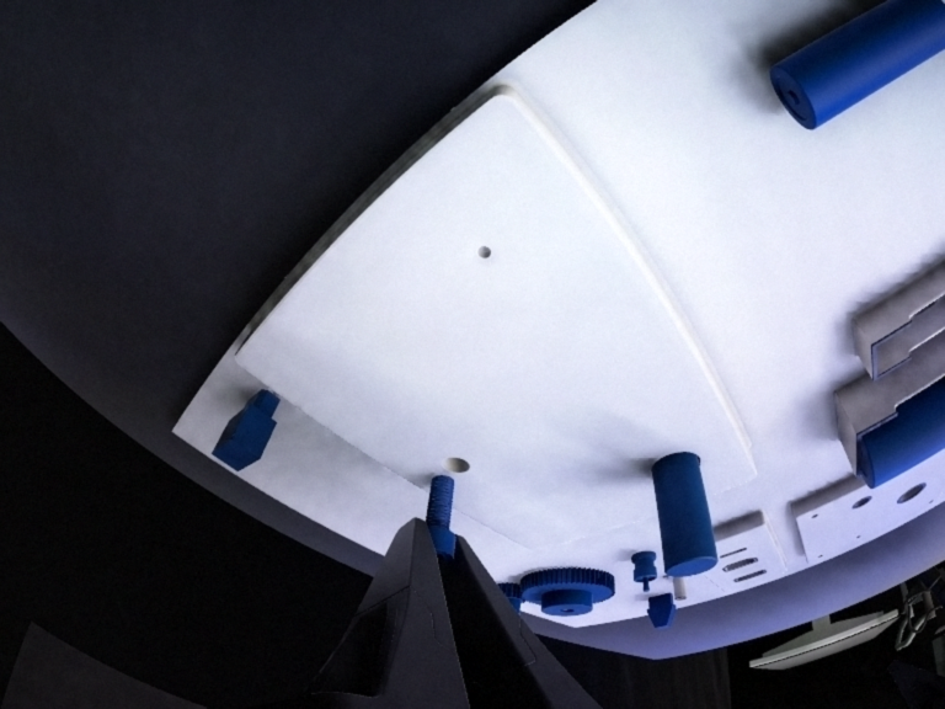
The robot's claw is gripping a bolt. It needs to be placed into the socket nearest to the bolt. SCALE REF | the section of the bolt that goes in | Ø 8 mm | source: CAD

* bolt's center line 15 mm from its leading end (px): (438, 519)
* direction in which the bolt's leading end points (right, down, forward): [0.07, -0.67, 0.74]

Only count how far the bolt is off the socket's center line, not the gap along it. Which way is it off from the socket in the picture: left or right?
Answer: Left

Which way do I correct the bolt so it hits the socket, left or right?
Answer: right
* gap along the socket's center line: 0.7 mm
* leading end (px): (443, 481)
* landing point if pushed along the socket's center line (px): (443, 479)
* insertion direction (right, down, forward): [0.11, -0.68, 0.73]
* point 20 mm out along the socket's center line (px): (447, 520)
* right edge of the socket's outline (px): (469, 467)
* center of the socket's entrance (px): (455, 465)

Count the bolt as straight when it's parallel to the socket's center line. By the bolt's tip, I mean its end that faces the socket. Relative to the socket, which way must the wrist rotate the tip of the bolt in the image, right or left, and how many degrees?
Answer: Right, 2 degrees

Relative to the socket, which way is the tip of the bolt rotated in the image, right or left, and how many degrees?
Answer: Left, 2 degrees
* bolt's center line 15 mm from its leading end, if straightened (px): (436, 519)

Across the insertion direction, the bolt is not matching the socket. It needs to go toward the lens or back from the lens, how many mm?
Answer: Toward the lens, 10.5 mm.

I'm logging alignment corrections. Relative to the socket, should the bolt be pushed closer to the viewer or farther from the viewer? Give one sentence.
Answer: It should be pushed closer to the viewer.
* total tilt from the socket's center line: 2°
